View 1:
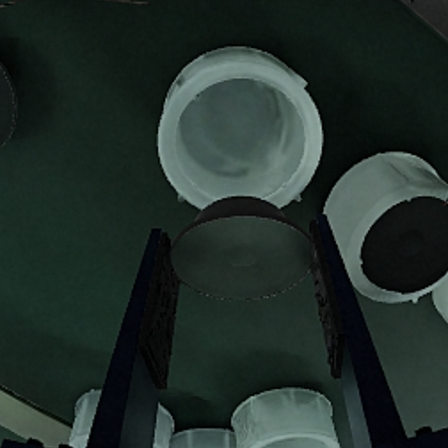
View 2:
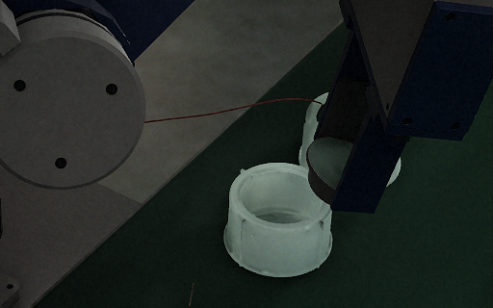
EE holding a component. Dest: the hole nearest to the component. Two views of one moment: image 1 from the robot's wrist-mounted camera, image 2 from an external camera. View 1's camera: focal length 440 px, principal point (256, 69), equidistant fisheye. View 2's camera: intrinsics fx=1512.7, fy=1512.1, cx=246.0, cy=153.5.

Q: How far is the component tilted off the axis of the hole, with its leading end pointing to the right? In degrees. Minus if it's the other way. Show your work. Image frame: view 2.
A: Leading end at (332, 189)
10 mm back along its center line: (339, 178)
If it were straight, that would be at (333, 177)
The difference has a component of 6.1 px to the right
At about 1.68 px/mm, that's 6.1 / 1.68 = 3.6 mm
Its rear end leans asin(3.6 / 10) = 21° that way, so its leading end points to the left
Answer: -21
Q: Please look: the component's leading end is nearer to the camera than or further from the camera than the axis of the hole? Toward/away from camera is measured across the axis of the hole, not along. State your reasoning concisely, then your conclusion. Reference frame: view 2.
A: View 2: leading end at (332, 189), hole at (281, 195)
View 1: leading end at (240, 223), hole at (241, 144)
Let g be the gap along the axis, d the offset away from view 2's camera, and s the offset to the right in view 2
s ≈ 30.1 mm
In view 2 it looks 5.7 mm out along the axis: 0.75 g + 0.66 d - 0.01 s = 5.7
In view 1 it looks -5.7 mm across the axis (right is positive): 0.96 d - 0.29 s = -5.7
Solving: g = 5.2 mm, d = 3.2 mm
Answer: Further
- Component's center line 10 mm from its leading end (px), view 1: (241, 243)
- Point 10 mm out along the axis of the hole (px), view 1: (242, 152)
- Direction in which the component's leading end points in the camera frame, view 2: [-0.40, 0.70, 0.59]
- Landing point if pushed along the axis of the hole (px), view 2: (331, 196)
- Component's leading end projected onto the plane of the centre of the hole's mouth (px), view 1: (239, 217)
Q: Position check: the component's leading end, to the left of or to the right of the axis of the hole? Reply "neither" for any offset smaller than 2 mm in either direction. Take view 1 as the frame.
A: Left
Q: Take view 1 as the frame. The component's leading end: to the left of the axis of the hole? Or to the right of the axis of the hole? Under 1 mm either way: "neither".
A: Left
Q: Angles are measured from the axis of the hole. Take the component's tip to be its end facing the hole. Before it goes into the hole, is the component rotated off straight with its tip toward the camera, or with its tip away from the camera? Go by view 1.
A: It's rotated with its tip toward the camera.
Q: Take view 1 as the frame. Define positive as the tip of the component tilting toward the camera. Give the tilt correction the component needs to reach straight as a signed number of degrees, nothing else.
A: -21
